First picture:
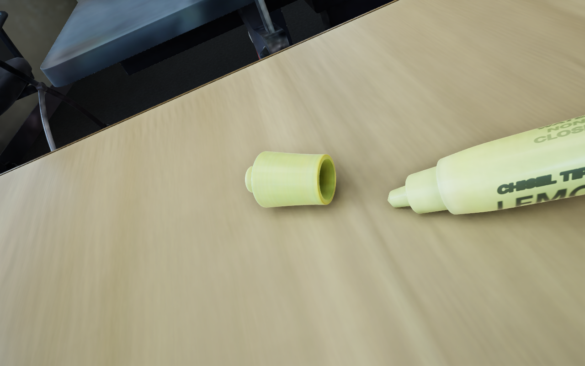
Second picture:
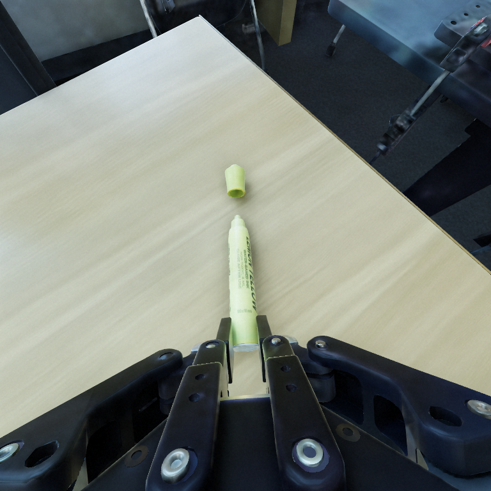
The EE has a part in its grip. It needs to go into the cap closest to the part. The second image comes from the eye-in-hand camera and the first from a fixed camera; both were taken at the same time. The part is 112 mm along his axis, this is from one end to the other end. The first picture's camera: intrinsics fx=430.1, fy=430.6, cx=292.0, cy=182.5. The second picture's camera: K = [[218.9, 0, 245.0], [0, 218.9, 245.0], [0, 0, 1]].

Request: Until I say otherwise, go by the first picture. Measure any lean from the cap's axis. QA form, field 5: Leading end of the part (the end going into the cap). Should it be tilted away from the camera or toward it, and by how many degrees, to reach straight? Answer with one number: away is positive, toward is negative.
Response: -14°
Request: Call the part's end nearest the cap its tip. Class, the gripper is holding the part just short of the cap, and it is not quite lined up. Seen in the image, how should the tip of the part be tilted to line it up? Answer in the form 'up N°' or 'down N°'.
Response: up 13°
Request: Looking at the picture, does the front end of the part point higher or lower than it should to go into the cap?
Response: lower
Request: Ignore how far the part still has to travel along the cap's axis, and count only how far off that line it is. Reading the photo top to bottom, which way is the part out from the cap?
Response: Toward the bottom
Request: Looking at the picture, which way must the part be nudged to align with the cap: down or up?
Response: Up
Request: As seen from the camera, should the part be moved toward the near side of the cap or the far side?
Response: near
